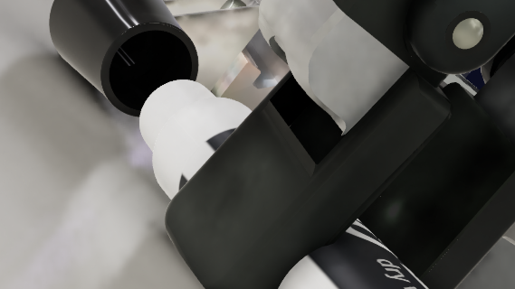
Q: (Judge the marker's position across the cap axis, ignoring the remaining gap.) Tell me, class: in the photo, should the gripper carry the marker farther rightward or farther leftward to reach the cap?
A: It should carry it farther rightward.
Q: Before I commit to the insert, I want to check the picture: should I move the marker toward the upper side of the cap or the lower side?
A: Move it toward the upper side in the picture.
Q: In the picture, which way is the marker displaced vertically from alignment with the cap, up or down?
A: Down
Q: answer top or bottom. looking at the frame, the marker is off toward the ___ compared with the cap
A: bottom
